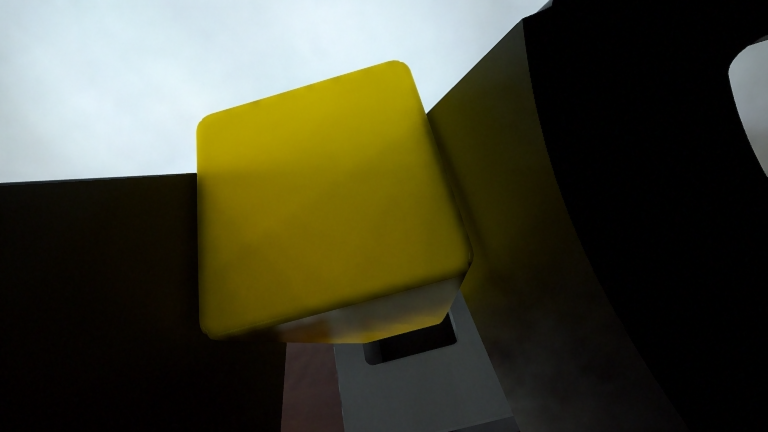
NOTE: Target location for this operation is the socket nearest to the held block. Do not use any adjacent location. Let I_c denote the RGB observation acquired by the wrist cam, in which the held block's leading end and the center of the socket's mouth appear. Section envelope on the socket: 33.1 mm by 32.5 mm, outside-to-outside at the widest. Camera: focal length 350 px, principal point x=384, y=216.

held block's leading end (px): x=391, y=290
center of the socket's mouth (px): x=401, y=306
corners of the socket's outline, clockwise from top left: x=350, y=275, x=432, y=252, x=460, y=342, x=366, y=367
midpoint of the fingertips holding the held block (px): x=340, y=173
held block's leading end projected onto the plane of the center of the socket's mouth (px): x=398, y=301
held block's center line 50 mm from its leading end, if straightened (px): x=346, y=218

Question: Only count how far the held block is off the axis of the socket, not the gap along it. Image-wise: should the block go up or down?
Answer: Down

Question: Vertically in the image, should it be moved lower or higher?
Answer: Lower

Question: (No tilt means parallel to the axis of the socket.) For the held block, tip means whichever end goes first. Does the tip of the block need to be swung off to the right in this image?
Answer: Yes.

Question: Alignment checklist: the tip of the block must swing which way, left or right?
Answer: right

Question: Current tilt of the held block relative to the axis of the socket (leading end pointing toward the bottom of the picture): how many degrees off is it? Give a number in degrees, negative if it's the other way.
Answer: -8

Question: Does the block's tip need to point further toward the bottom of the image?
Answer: Yes

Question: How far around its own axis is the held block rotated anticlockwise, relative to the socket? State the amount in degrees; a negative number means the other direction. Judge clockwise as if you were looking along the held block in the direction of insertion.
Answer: 0
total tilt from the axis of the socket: 9°
